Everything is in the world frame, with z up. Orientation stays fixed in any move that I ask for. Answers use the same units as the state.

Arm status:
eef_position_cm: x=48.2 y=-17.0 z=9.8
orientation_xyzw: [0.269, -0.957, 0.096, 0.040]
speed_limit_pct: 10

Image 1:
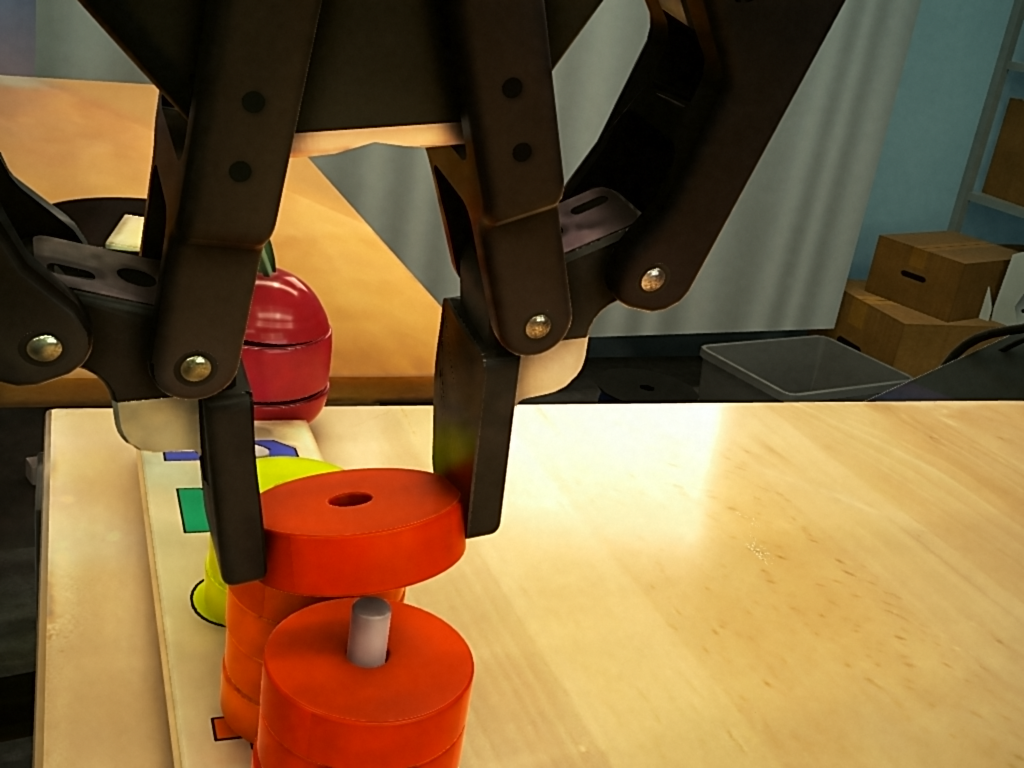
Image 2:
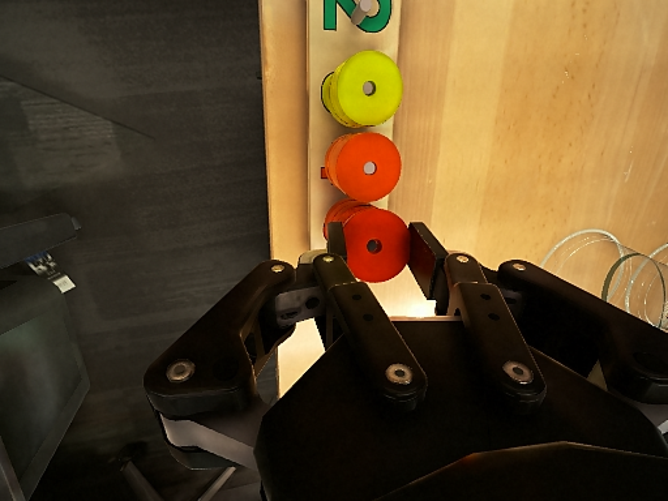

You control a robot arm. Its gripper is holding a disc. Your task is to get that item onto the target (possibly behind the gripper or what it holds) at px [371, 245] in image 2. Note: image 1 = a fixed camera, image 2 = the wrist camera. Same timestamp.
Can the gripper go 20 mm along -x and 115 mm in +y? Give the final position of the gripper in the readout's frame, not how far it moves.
x=46.2 y=-5.5 z=9.8
